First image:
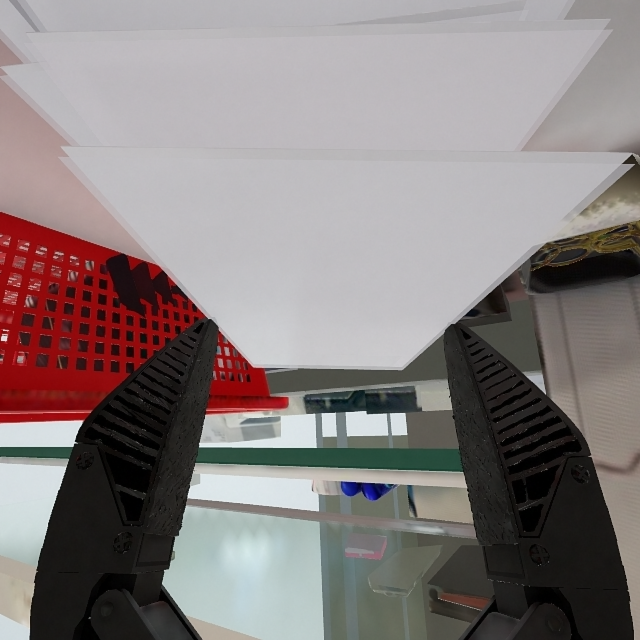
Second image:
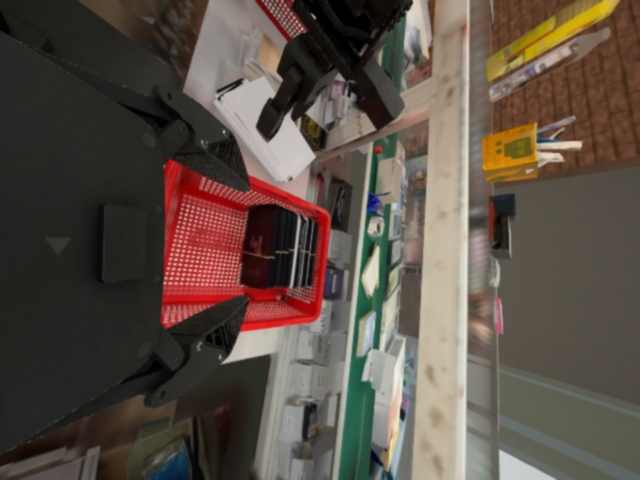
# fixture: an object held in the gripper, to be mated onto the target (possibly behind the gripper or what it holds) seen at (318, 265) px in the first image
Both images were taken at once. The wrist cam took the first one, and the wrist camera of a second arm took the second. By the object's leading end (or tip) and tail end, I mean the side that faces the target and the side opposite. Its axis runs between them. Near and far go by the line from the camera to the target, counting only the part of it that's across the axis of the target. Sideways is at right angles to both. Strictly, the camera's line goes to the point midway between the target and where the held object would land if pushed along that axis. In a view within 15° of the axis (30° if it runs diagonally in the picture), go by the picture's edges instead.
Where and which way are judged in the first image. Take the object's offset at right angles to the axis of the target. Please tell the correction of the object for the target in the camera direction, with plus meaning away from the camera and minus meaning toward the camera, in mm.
-6 mm

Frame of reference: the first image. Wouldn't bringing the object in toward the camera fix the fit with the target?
Yes

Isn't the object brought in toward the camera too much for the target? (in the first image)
No

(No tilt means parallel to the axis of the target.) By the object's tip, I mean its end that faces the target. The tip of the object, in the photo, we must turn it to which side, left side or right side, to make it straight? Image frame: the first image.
left

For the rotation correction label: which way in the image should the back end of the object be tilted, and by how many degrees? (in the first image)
Right, 4°

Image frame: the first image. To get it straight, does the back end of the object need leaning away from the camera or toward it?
Away from the camera

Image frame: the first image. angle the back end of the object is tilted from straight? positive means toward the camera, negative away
+3°

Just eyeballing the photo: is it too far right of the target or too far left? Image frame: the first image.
It's too far right.
